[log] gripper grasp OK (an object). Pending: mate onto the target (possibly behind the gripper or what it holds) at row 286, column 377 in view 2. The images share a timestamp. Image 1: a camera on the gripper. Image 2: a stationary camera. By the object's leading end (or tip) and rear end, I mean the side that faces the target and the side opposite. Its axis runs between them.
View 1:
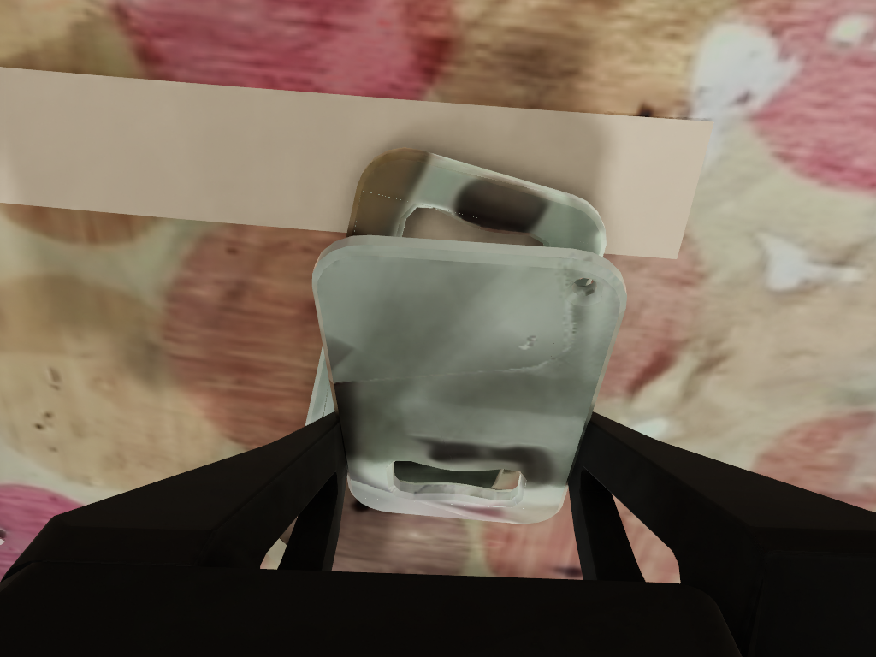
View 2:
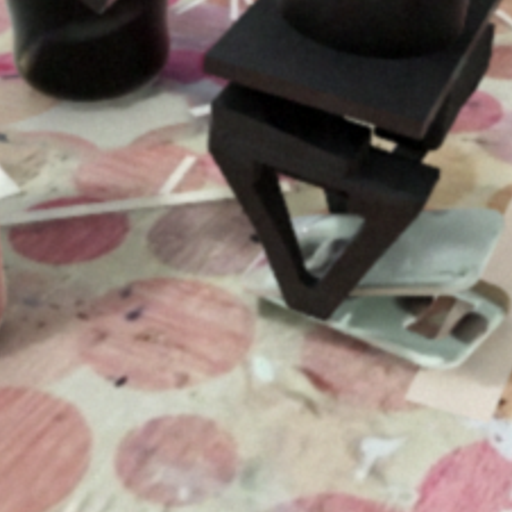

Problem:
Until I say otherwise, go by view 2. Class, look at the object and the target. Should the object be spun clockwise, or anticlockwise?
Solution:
clockwise
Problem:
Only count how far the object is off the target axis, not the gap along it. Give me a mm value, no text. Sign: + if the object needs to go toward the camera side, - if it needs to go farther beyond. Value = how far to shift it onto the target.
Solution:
-5.3
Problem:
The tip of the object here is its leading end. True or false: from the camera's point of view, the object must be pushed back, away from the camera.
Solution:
True
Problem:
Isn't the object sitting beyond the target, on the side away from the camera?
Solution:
No
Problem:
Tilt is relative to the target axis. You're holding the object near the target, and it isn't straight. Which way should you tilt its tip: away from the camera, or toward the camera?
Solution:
away
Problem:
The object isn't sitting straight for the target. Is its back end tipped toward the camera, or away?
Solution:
Away
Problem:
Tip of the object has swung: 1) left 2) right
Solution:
2
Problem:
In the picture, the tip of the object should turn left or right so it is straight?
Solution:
left
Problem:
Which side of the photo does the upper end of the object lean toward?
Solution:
The left.
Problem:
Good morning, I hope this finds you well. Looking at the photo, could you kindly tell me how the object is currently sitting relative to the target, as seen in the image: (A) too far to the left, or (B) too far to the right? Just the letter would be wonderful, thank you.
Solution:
A
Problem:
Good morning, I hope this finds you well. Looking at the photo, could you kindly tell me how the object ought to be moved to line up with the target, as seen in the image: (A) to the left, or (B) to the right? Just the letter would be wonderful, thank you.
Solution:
B
